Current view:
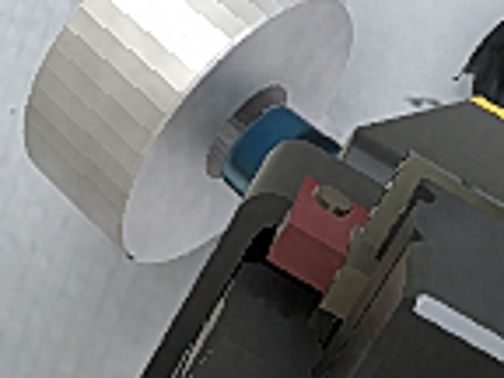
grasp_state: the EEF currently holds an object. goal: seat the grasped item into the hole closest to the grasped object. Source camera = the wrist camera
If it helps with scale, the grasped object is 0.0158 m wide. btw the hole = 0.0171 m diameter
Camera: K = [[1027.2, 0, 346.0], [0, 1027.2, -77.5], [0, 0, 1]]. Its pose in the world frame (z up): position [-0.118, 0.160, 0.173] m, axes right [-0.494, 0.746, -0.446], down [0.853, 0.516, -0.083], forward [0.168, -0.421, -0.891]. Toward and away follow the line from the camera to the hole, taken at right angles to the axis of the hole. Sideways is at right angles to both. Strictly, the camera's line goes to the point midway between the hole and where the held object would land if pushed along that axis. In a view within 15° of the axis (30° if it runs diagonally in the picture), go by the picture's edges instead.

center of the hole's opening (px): (247, 131)
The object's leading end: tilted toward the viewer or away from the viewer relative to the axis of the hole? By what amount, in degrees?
0°
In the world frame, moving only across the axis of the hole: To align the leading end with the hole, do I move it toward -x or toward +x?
-x
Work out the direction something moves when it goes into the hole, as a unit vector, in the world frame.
[0.00, -1.00, 0.00]
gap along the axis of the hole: 0.9 mm
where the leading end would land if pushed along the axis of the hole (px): (251, 139)
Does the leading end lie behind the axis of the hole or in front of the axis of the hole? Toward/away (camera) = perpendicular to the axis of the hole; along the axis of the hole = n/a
behind
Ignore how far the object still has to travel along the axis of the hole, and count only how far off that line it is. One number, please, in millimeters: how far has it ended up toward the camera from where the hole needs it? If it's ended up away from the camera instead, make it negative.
-3.4 mm
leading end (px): (256, 143)
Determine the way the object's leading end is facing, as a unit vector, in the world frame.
[0.00, -1.00, -0.01]
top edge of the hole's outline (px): (284, 87)
